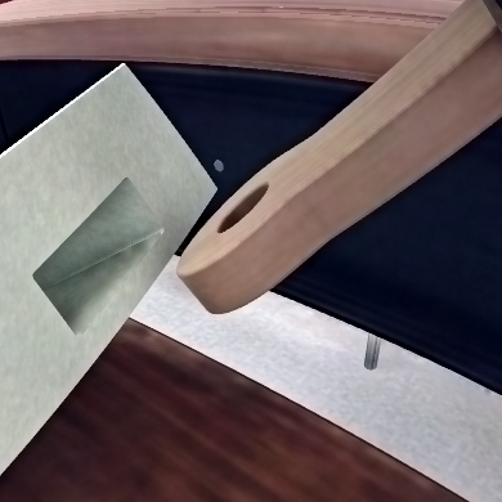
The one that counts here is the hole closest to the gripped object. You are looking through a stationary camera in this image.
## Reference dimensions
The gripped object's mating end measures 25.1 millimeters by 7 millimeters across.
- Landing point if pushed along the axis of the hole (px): [170, 282]
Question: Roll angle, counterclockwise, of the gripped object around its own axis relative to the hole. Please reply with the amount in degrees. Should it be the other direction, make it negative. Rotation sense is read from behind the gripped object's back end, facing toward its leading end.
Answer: 1
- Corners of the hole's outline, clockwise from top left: [126, 175], [165, 229], [78, 339], [30, 275]
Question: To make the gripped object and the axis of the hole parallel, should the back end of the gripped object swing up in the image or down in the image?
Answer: Down
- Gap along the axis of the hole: 6 mm
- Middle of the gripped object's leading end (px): [197, 270]
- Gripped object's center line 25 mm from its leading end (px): [327, 178]
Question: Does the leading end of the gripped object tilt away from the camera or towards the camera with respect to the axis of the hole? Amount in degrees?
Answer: 2° away
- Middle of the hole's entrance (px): [106, 249]
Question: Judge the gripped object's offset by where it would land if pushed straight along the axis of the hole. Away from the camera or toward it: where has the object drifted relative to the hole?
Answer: Away from it
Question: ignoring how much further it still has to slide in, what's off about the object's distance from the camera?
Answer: it's too far
